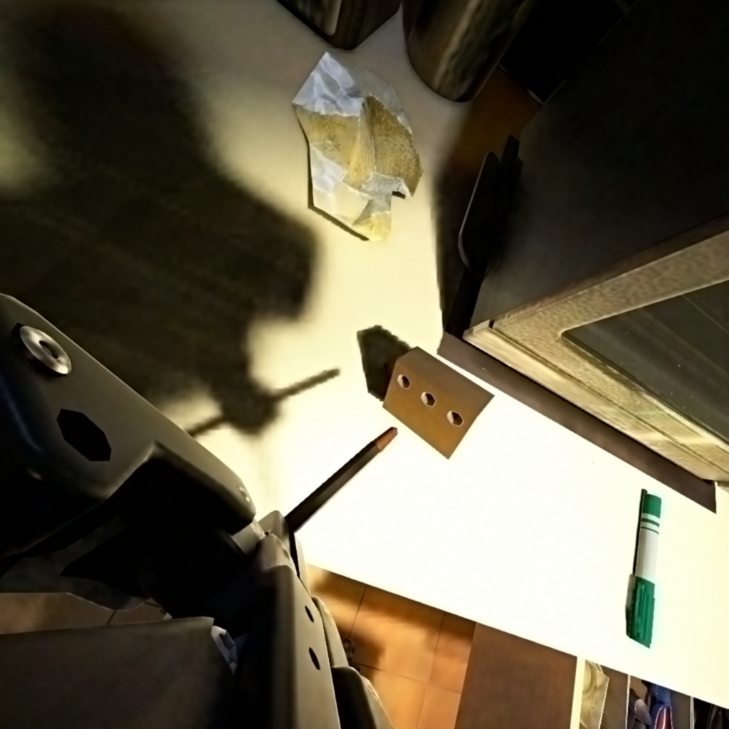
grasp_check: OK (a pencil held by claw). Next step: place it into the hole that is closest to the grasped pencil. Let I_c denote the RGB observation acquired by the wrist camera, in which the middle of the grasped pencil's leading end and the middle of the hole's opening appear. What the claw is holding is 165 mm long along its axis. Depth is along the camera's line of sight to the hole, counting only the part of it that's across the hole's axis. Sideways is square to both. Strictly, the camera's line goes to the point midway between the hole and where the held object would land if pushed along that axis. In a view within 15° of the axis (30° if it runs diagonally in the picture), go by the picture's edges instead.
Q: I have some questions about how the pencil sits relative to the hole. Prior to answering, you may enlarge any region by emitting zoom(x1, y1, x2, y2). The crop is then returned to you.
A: zoom(360, 360, 470, 470)
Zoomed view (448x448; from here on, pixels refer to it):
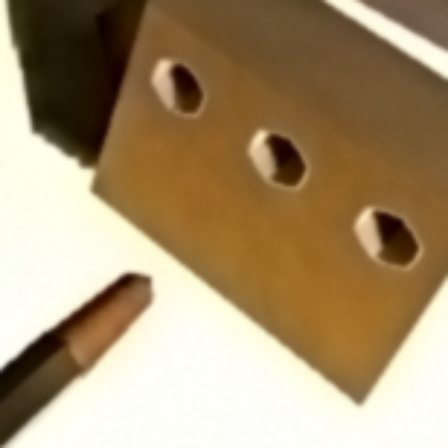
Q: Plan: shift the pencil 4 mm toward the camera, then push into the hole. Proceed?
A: Not yet. That move goes the wrong way. Shift the pencil 4 mm away from the camera. Then push it straight in.
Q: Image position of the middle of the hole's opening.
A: [278, 159]
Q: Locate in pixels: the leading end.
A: [152, 276]
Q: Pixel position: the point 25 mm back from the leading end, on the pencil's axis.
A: [22, 393]
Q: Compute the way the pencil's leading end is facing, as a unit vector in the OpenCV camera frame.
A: [0.68, -0.42, 0.60]
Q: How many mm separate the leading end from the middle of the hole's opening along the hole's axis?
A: 35 mm
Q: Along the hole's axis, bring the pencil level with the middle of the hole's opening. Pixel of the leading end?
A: [292, 147]
